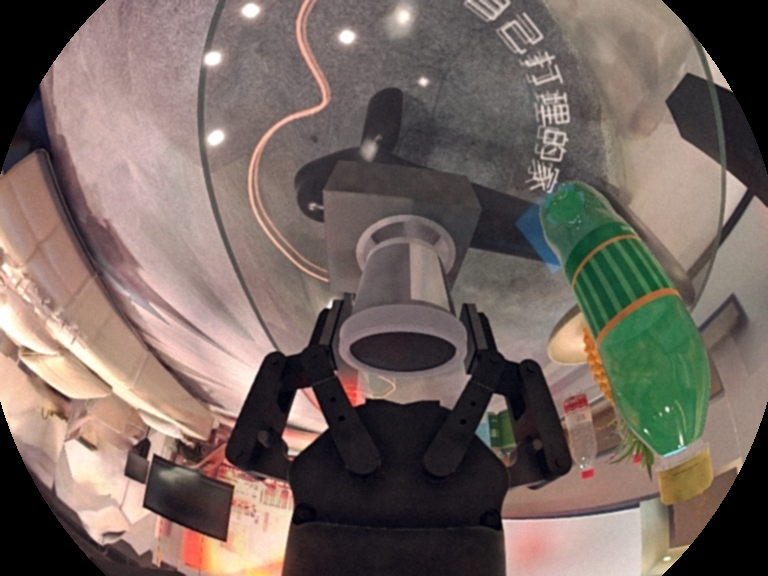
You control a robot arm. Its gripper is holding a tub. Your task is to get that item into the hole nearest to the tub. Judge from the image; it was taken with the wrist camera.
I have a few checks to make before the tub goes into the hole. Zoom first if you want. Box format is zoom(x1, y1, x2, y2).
zoom(270, 170, 520, 420)
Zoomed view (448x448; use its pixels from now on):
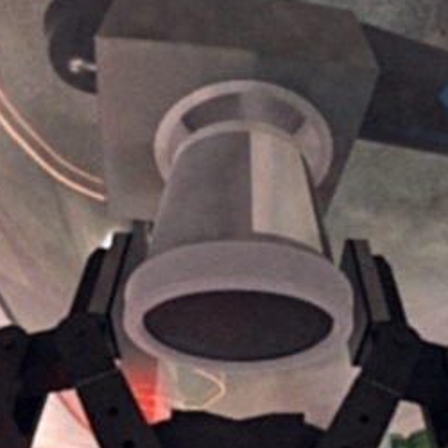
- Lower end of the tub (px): (241, 168)
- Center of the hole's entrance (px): (243, 156)
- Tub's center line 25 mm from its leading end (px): (240, 220)
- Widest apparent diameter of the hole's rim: 153 px
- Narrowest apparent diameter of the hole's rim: 115 px
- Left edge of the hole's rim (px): (167, 156)
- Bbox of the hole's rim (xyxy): [167, 92, 319, 208]
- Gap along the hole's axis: 7.0 mm
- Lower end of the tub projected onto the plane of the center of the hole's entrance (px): (241, 155)
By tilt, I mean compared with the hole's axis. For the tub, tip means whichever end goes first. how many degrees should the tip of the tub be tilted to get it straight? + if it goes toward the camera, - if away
-4°
